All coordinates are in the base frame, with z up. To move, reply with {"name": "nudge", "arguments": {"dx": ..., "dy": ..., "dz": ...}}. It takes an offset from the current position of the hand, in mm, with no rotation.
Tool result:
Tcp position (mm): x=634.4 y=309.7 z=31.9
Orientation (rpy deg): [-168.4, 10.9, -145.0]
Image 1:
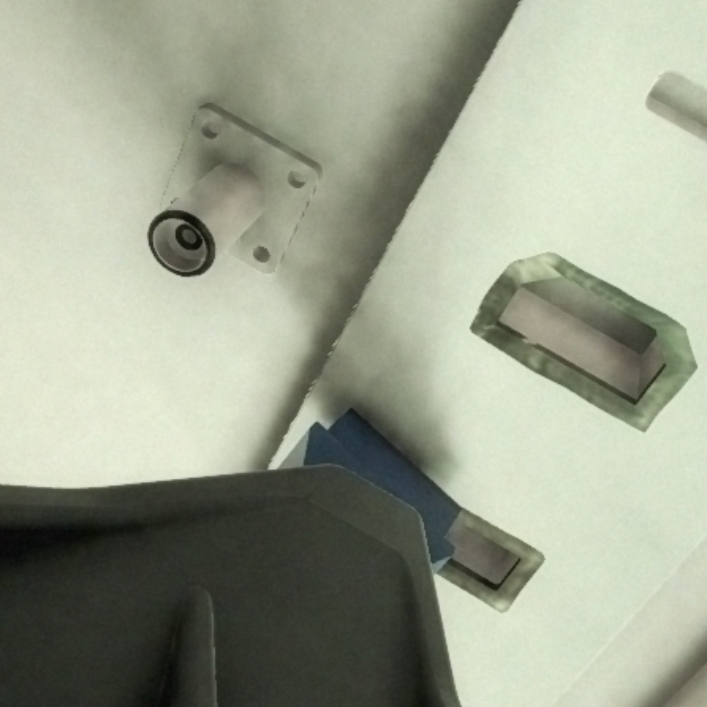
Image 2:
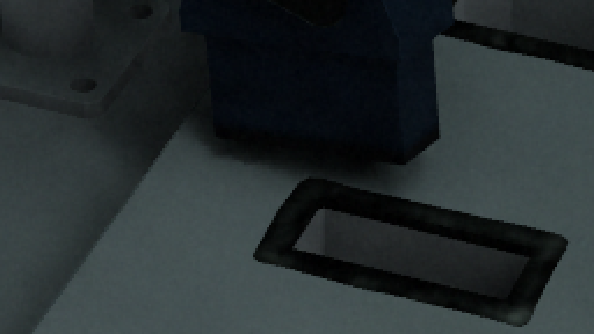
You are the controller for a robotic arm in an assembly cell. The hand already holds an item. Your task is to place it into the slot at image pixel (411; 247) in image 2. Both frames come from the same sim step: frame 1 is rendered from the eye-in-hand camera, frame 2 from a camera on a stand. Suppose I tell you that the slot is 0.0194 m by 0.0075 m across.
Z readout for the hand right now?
31.9

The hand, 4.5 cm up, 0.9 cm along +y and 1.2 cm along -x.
{"name": "nudge", "arguments": {"dx": -12.0, "dy": 9.0, "dz": 45.0}}

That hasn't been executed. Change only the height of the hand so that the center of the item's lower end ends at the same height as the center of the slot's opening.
{"name": "nudge", "arguments": {"dx": 0.0, "dy": 0.0, "dz": -3.2}}
